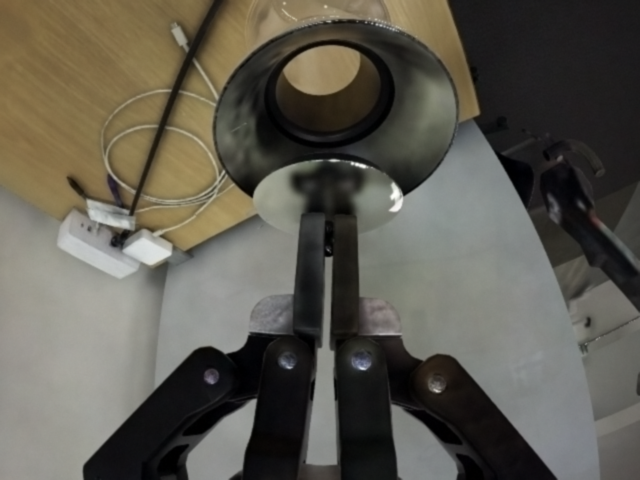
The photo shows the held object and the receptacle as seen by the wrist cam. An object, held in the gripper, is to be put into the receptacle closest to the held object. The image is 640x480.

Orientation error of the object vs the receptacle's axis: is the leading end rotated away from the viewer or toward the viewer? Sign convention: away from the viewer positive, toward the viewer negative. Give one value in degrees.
-8
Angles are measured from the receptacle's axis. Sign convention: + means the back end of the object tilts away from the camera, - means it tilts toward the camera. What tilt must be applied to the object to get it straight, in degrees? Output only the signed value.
-8
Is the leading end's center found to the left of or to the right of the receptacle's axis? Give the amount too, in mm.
7.4 mm left
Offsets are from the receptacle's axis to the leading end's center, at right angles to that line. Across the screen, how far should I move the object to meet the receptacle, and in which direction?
7.4 mm to the right
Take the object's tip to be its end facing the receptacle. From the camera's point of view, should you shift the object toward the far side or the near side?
The near side
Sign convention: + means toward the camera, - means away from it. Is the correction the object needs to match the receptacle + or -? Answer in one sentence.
The correction is +.
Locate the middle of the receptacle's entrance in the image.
[342, 140]
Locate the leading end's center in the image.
[328, 189]
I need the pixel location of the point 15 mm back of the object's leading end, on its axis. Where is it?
[328, 227]
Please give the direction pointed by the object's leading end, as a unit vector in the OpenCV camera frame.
[0.01, -0.91, 0.41]
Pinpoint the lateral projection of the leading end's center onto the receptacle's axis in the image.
[344, 152]
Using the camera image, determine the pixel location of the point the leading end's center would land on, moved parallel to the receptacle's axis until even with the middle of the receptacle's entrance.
[326, 178]
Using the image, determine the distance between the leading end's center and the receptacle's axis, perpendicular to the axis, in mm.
17.8
